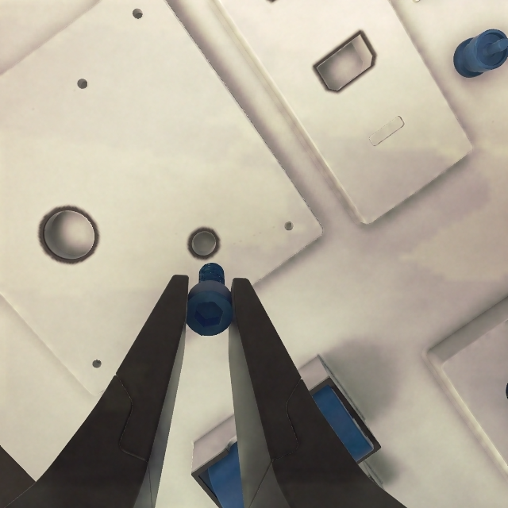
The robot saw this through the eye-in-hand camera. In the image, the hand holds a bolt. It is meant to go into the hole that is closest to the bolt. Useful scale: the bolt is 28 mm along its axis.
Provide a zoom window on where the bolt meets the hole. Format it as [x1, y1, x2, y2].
[150, 210, 270, 330]
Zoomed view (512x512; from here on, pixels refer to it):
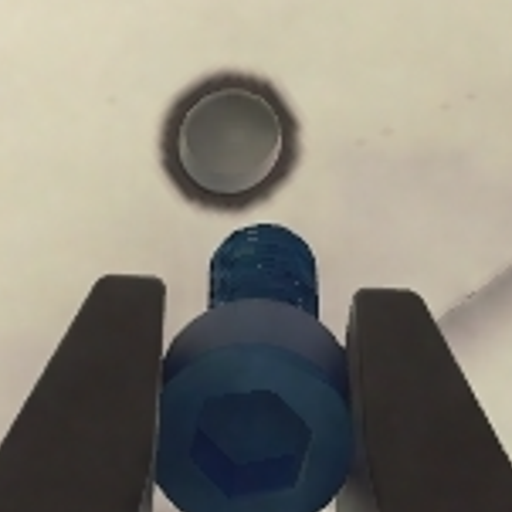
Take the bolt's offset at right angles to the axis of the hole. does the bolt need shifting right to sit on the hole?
no
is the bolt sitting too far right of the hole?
yes
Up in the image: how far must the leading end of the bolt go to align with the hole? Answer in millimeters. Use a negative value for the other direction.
4.5
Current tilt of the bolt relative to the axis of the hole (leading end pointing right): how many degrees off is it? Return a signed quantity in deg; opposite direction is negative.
1
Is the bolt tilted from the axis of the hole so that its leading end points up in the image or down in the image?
up
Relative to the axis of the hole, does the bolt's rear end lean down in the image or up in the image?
down
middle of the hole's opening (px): (229, 143)
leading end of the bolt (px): (263, 271)
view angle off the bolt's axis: 21°
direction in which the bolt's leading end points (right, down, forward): [-0.07, -0.32, 0.94]
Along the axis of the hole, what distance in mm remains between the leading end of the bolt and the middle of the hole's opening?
Unclear from nearly end-on: about 28 to 47 mm. A look from the side would help.
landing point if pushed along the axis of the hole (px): (265, 192)
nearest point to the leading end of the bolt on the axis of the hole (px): (220, 212)
